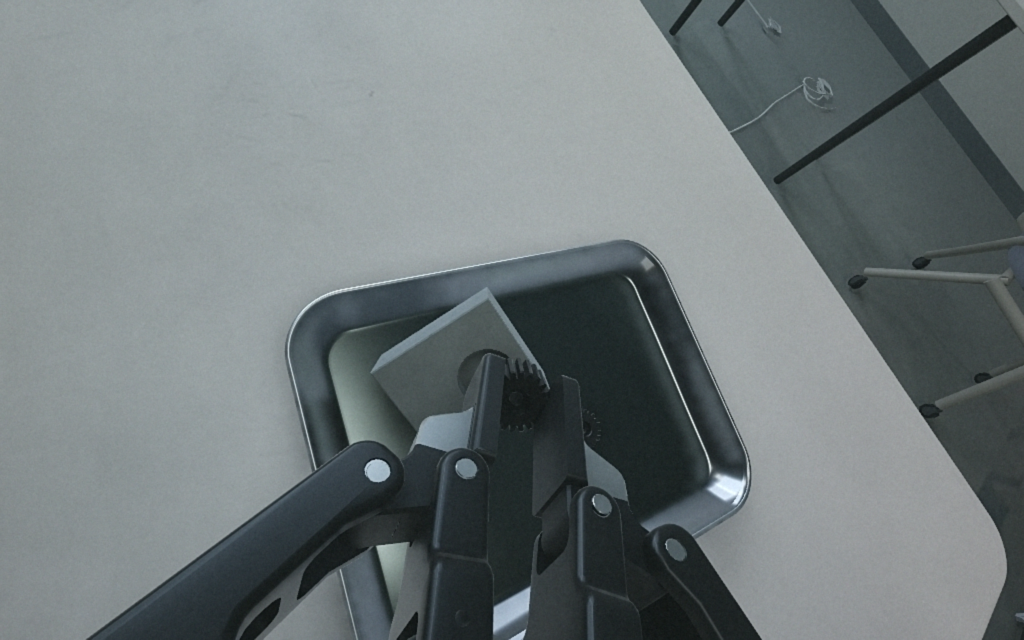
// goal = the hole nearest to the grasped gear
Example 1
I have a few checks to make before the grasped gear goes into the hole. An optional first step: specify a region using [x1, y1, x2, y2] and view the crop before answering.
[420, 290, 610, 480]
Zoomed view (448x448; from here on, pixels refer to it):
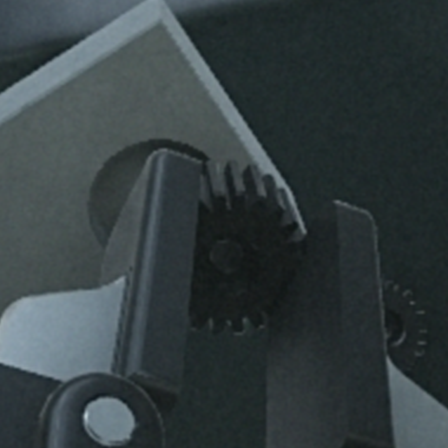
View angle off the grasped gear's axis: 26°
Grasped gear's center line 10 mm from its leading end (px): (227, 259)
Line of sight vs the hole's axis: 23°
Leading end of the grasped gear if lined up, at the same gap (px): (162, 265)
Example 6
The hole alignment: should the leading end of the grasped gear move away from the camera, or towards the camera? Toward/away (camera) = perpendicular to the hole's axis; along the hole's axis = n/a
Away
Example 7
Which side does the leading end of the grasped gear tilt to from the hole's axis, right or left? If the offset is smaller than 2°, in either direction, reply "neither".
neither
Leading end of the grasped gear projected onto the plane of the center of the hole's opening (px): (211, 173)
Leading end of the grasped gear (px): (221, 227)
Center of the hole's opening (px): (159, 207)
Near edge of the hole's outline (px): (151, 139)
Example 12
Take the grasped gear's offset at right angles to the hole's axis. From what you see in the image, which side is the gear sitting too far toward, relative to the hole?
The right
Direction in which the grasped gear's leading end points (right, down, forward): [-0.08, -0.30, 0.95]
